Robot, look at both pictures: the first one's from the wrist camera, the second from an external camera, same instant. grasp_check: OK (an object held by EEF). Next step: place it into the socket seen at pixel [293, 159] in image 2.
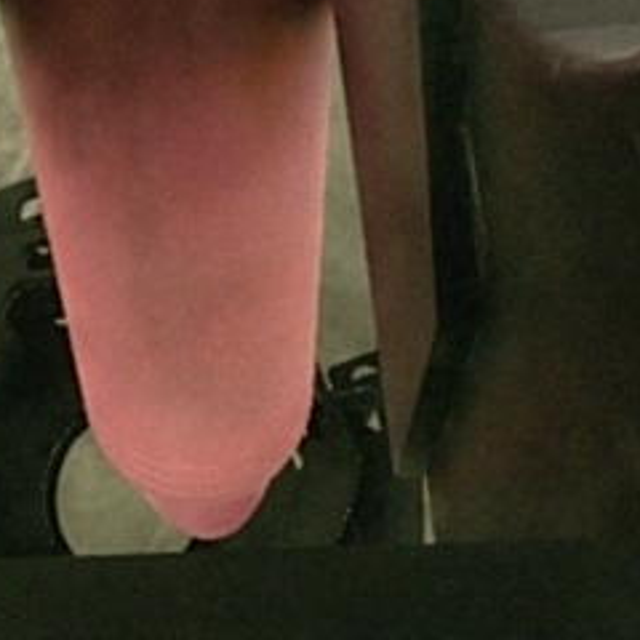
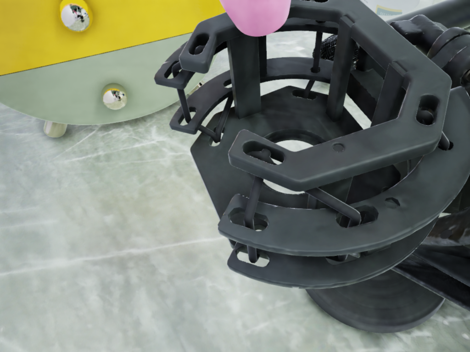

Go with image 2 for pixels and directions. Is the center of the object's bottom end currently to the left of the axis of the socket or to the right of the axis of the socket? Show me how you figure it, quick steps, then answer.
Bottom at (261, 17), socket at (293, 159)
Gap along the axis ≈ 52.4 mm
Pushed straight in, it lands at (268, 134)
Its miss has a component of 24.9 px left
Scale that way ≈ 2.53 px/mm
Offset = 24.9 / 2.53 = 9.8 mm
So: Left
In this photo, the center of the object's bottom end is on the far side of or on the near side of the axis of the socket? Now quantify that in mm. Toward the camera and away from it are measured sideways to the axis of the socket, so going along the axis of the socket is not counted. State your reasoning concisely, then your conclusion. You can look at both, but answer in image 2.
Bottom at (261, 17), socket at (293, 159)
Gap along the axis ≈ 52.4 mm
Pushed straight in, it lands at (268, 134)
Its miss has a component of 25.0 px to the far side
Scale that way ≈ 1.93 px/mm
Offset = 25.0 / 1.93 = 13.0 mm
So: Far side, 13.0 mm
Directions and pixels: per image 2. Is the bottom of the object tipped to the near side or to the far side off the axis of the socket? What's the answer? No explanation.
Far side
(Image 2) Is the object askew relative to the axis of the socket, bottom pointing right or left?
Right
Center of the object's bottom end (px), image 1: (206, 482)
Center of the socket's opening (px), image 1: (126, 491)
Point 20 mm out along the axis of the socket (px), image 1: (120, 477)
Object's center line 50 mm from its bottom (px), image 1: (195, 338)
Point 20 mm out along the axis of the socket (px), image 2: (294, 123)
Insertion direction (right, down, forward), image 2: [0.11, 0.58, 0.81]
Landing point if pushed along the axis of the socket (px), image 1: (209, 521)
